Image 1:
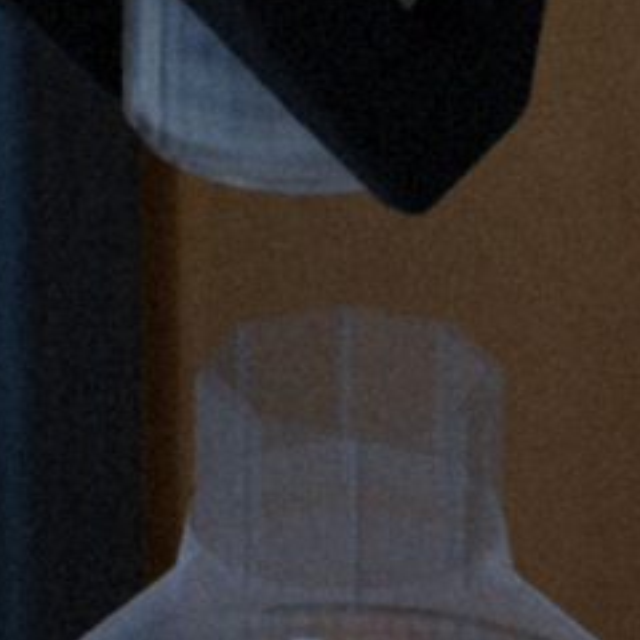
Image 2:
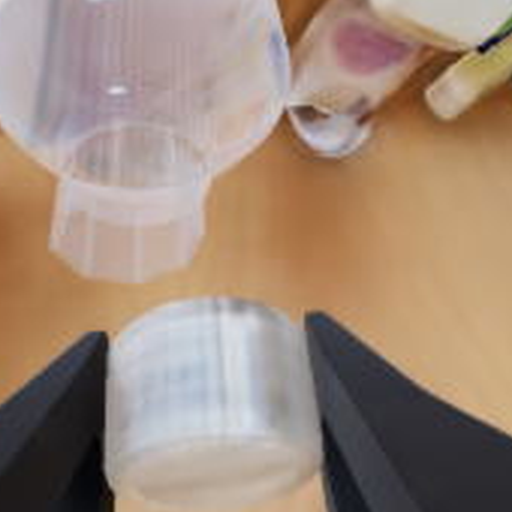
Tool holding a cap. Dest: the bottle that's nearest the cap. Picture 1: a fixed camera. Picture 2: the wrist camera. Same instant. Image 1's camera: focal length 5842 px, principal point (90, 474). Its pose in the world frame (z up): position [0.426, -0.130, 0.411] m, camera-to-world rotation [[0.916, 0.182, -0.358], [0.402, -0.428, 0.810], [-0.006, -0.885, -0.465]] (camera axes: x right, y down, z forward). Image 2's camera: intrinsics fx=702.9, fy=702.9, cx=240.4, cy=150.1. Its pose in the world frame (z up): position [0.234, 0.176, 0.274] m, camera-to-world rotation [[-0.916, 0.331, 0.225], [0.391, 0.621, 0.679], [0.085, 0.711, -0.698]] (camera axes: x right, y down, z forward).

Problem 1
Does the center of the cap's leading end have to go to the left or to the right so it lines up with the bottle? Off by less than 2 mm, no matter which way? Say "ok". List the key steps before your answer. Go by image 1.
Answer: Leading end at (308, 126), bottle at (350, 370)
Gap along the axis ≈ 15.0 mm
Pushed straight on, it lands at (306, 297)
Its miss has a component of 45.3 px to the left
Scale that way ≈ 12.64 px/mm
Offset = 45.3 / 12.64 = 3.6 mm
Final answer: right
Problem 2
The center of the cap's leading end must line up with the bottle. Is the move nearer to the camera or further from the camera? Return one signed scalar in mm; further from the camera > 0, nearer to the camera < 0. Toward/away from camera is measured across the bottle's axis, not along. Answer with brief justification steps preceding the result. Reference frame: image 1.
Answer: Image 1: leading end at (308, 126), bottle at (350, 370)
Image 2: leading end at (208, 344), bottle at (127, 241)
Let g be the gap along the axis, d the offset away from image 1's camera, and s the offset to the right in image 1
s ≈ -3.6 mm
In image 1 it looks 19.2 mm out along the axis: 0.89 g + 0.45 d = 19.2
In image 2 it looks 12.4 mm across the axis (right is positive): 0.79 d - 0.61 s = 12.4
Solving: g = 15.0 mm, d = 12.9 mm
Final answer: -12.9
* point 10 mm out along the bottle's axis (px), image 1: (352, 255)
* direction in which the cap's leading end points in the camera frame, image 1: [0.01, 0.88, 0.47]
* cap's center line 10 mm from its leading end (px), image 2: (212, 409)
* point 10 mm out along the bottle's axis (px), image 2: (125, 296)
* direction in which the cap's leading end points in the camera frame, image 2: [-0.09, -0.71, 0.70]
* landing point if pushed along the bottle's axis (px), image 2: (203, 261)
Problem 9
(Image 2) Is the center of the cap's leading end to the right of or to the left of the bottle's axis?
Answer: right
